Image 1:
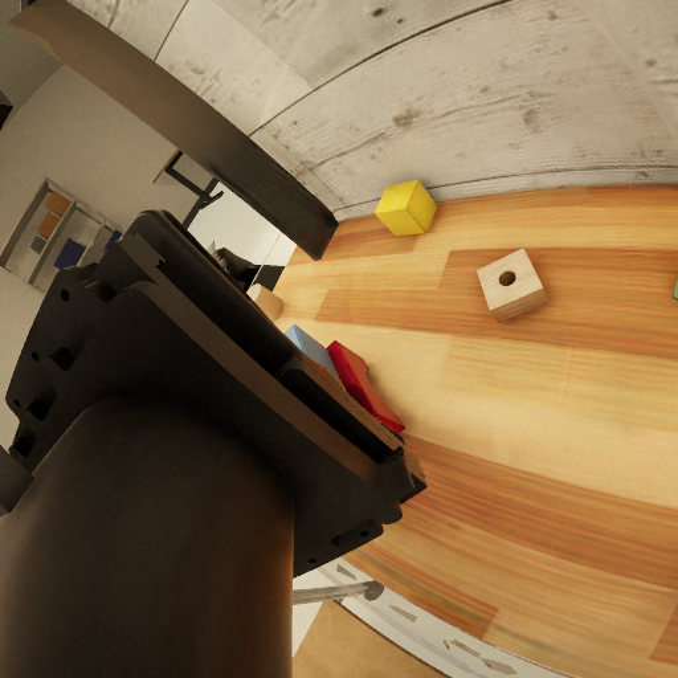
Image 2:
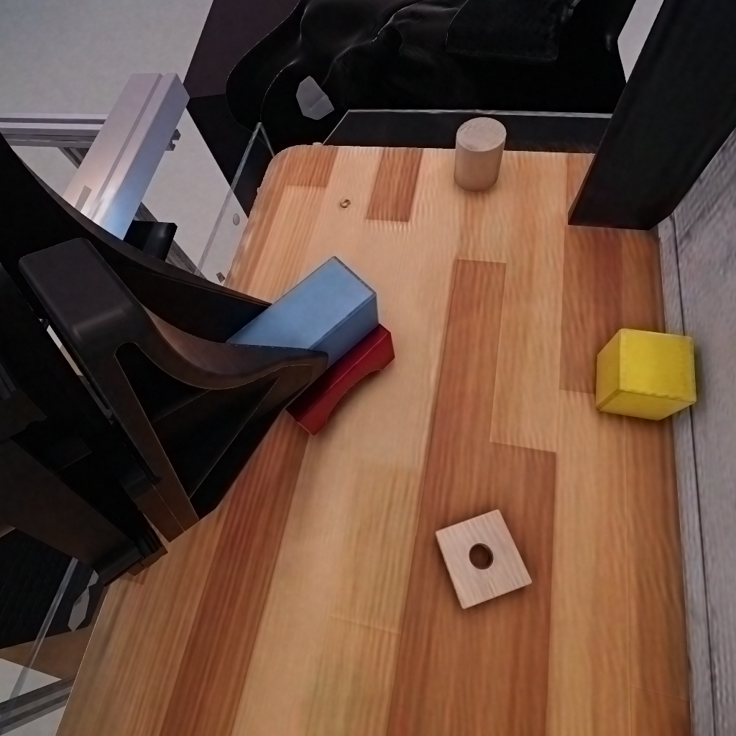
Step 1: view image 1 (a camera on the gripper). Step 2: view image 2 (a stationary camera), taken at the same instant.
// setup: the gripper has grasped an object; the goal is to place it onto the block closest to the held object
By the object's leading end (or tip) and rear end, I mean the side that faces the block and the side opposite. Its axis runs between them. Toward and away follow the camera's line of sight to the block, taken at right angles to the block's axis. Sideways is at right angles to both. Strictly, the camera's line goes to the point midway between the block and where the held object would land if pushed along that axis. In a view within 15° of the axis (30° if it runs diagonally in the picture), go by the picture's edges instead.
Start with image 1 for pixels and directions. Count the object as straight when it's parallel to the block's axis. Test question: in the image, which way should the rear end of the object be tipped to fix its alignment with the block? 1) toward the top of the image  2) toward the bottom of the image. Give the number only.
2

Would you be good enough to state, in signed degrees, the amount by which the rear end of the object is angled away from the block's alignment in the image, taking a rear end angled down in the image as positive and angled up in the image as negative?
-4°

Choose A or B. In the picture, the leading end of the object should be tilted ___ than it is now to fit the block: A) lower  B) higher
B

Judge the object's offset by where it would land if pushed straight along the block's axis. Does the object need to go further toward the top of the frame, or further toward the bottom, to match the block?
Further toward the top

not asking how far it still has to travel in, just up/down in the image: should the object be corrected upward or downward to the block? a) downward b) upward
b

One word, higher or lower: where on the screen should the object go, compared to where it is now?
higher

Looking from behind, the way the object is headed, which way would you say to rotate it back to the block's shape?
Counterclockwise.

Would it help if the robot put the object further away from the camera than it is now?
No
